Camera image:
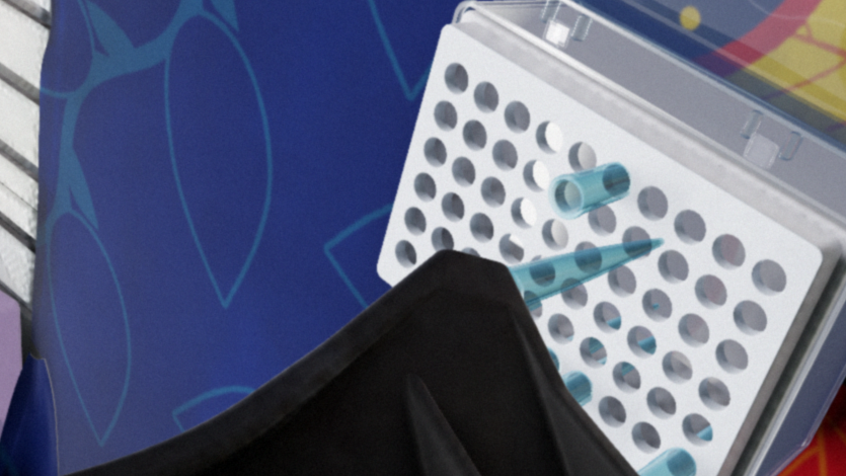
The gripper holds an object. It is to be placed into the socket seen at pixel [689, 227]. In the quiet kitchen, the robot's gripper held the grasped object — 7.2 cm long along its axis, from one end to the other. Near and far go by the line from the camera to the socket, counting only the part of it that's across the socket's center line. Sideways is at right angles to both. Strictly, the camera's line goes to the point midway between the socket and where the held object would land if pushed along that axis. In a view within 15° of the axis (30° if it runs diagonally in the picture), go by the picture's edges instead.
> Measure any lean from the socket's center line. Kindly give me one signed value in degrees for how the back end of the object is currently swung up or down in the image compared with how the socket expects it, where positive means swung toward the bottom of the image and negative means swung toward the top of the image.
-2.5°

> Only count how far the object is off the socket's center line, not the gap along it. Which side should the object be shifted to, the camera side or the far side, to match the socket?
The far side, 5.7 mm.

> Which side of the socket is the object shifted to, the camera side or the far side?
The camera side, 5.7 mm.

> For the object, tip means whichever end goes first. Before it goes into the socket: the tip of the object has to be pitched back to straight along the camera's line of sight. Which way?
Toward the lens

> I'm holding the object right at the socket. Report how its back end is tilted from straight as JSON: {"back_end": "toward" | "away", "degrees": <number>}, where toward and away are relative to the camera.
{"back_end": "toward", "degrees": 4.0}

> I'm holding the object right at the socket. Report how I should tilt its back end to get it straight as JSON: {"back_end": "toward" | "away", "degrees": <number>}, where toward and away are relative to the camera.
{"back_end": "away", "degrees": 4.0}
